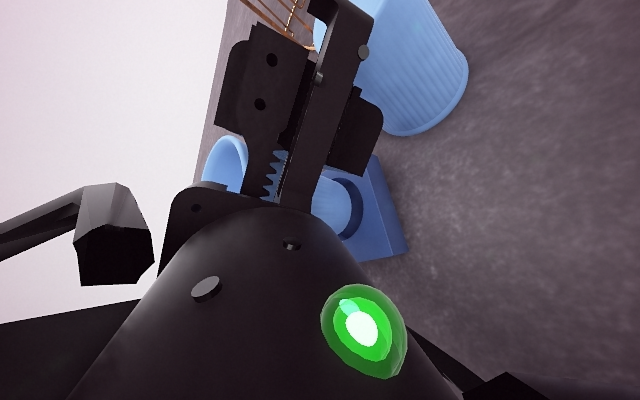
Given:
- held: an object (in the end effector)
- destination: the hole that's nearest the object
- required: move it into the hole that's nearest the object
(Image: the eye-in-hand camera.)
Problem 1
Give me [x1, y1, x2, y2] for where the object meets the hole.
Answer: [280, 140, 390, 250]
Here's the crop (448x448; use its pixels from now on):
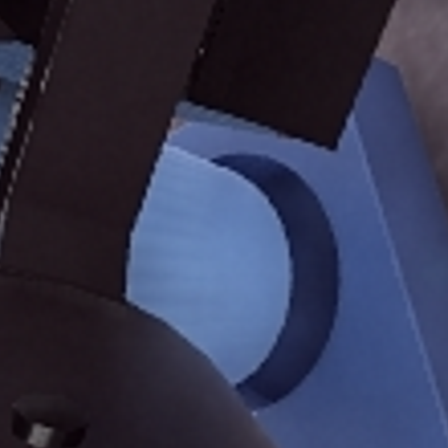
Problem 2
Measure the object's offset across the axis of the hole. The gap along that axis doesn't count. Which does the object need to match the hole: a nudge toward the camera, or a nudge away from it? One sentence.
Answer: It needs a nudge toward the camera.
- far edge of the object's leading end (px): (125, 273)
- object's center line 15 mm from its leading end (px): (158, 276)
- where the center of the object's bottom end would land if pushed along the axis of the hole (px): (212, 280)
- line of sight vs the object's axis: 42°
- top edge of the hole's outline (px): (237, 152)
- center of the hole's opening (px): (227, 281)
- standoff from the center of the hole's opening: 4.1 mm
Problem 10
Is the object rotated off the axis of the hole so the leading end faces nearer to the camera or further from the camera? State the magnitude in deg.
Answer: 0°
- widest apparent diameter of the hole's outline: 261 px
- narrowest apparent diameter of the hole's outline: 200 px
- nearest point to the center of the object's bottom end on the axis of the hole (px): (216, 280)
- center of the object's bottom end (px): (201, 279)
